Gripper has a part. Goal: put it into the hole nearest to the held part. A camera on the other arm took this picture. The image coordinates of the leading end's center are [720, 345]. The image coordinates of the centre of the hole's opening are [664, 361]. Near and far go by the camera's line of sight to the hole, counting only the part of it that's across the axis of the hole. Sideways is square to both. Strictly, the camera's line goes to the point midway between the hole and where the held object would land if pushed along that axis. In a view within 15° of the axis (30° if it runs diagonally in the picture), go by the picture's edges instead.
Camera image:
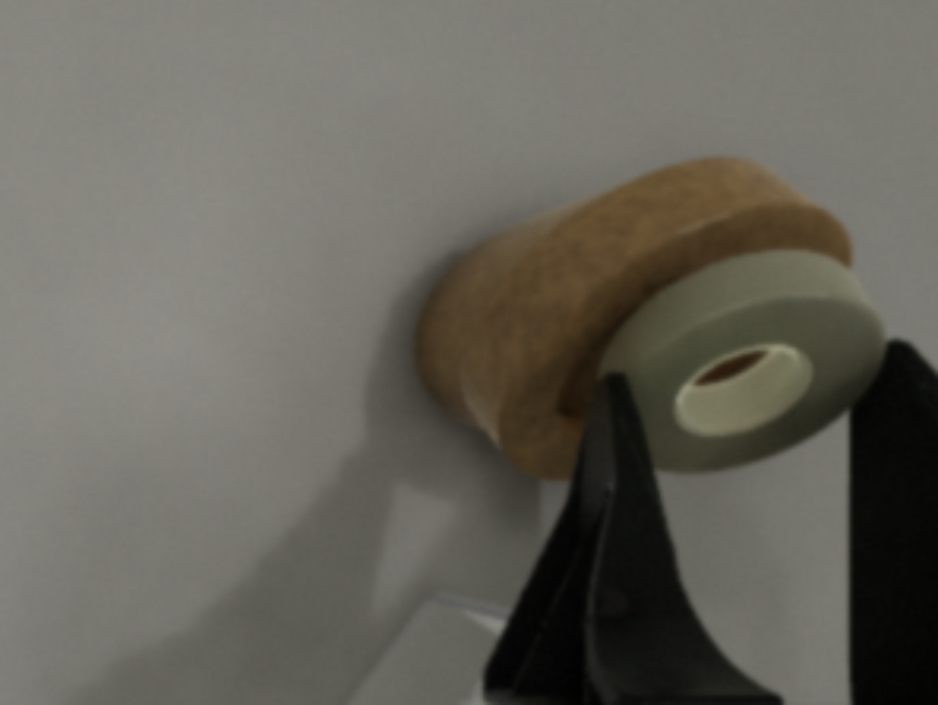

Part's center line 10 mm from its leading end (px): [731, 371]
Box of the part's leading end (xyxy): [597, 246, 859, 429]
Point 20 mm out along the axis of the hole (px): [711, 409]
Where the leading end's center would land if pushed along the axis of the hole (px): [690, 317]
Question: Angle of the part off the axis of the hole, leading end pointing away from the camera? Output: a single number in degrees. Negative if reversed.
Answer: +13.9
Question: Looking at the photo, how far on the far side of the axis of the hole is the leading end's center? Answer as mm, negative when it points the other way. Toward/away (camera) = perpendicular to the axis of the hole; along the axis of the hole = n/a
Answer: -8
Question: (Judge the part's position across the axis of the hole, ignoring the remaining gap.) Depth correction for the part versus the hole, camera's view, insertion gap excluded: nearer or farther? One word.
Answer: farther
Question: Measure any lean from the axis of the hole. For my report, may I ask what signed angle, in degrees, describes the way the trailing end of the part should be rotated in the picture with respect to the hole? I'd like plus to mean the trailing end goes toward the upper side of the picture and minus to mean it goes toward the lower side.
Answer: +11.0°
